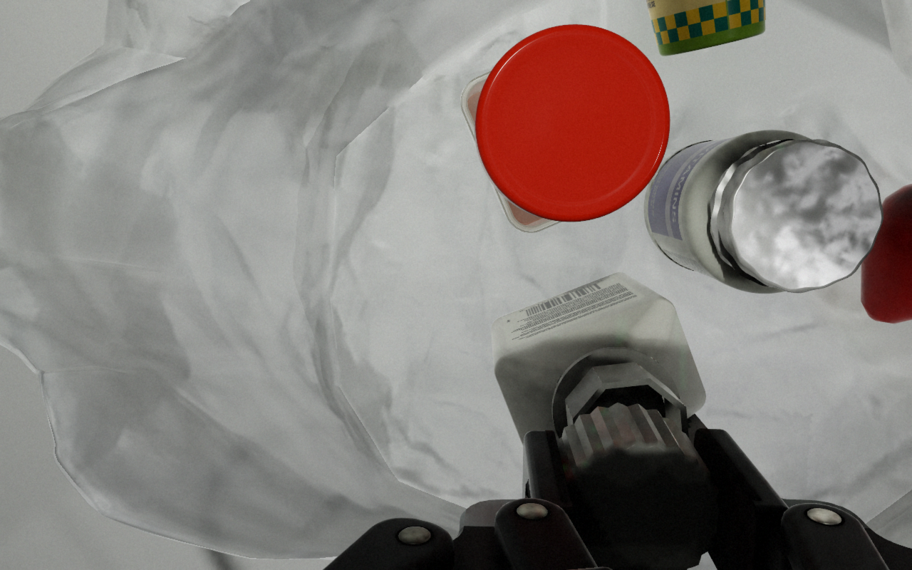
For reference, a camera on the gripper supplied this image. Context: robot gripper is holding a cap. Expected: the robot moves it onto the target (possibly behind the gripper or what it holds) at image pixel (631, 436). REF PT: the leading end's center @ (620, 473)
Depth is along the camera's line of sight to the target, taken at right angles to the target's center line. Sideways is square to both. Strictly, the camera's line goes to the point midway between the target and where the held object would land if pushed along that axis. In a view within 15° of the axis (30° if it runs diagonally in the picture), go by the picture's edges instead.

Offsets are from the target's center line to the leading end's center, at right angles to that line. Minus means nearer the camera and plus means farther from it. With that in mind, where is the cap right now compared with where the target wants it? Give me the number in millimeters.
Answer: +3.6 mm

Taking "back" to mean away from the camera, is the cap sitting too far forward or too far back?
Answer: too far back

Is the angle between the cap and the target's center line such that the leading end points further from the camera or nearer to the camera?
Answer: nearer

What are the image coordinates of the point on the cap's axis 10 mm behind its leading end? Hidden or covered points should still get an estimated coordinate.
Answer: (629, 495)

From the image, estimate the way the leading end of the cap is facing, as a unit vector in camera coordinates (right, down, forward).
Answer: [0.02, -0.21, 0.98]

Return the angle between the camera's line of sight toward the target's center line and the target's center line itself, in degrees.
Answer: 22

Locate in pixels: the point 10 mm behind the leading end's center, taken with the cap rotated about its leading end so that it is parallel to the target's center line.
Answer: (629, 492)

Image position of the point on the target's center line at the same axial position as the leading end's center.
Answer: (638, 446)

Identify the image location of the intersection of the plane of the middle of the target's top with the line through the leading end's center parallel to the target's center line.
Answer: (614, 461)
